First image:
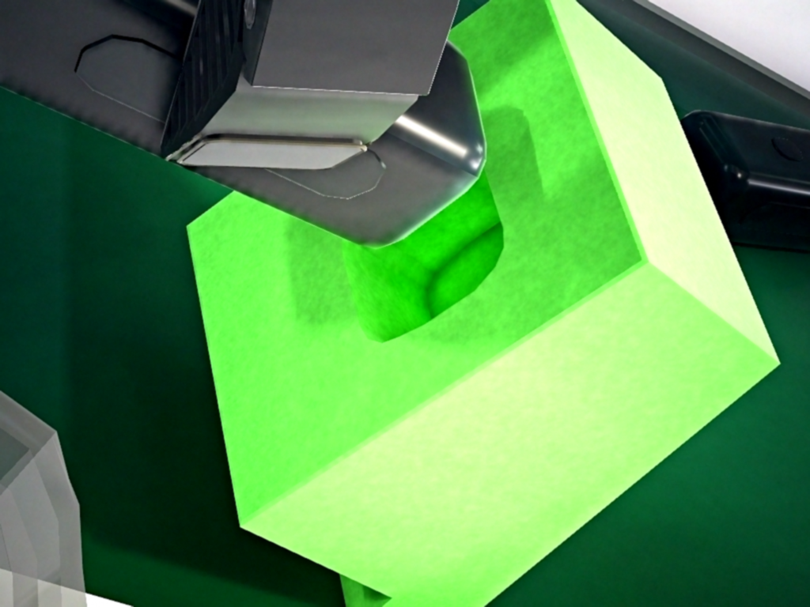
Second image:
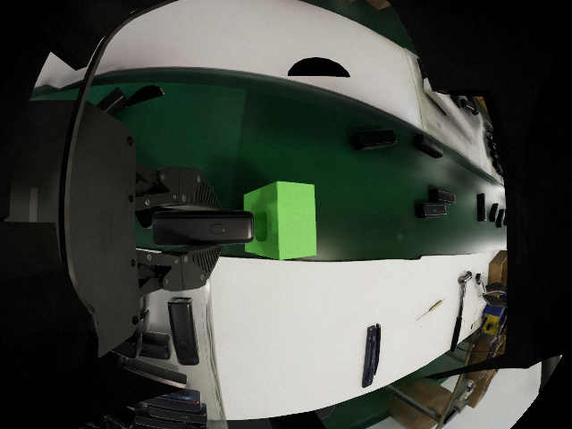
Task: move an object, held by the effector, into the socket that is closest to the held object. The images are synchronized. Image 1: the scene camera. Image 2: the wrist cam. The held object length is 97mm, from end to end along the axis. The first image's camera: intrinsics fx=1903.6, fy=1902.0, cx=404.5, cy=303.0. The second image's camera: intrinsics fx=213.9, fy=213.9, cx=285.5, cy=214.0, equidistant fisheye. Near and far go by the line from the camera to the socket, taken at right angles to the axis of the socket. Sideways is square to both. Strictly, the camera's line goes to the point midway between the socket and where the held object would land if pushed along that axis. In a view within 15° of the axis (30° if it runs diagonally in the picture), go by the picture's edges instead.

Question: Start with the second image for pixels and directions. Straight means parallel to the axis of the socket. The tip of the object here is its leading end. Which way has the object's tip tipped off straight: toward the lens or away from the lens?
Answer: Toward the lens, by 9°.

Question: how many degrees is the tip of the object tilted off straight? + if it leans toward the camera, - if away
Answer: +9°

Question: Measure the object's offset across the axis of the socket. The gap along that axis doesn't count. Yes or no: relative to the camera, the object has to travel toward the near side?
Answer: No
